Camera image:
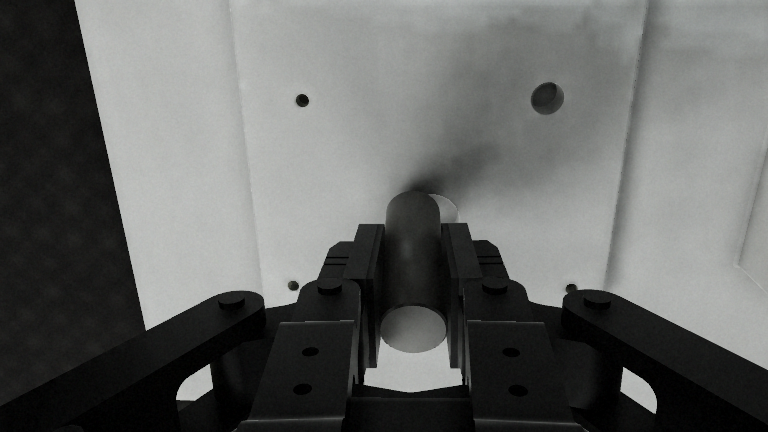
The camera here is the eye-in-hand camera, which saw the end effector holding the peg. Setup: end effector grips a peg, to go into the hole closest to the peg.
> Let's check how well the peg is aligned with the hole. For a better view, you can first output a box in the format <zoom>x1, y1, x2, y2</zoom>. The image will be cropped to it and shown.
<zoom>290, 90, 530, 330</zoom>
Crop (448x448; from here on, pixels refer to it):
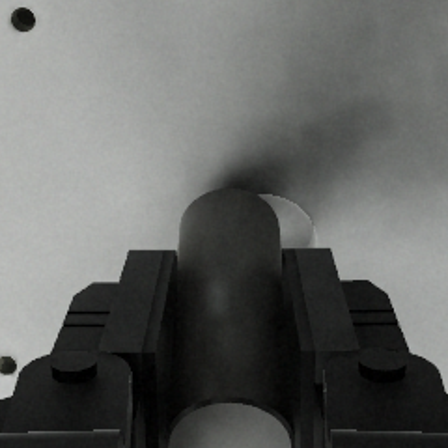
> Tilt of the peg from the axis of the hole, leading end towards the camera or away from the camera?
Towards
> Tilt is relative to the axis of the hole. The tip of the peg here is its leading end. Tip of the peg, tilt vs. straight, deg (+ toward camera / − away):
10.0°
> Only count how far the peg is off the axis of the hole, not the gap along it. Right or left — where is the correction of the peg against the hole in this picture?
Right
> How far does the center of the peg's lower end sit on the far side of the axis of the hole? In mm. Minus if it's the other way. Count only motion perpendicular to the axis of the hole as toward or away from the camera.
-4
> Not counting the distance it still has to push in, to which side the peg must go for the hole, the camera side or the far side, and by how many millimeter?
To the far side, 4 mm.
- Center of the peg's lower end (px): (229, 229)
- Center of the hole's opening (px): (264, 243)
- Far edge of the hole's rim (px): (263, 290)
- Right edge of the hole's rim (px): (316, 244)
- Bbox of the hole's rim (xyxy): [211, 195, 315, 290]
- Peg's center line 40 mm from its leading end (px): (229, 397)
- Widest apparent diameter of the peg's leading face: 100 px
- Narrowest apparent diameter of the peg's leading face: 83 px
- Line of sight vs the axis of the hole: 24.1 degrees
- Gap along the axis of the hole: 4 mm
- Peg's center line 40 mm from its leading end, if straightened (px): (224, 353)
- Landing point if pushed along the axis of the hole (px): (229, 220)
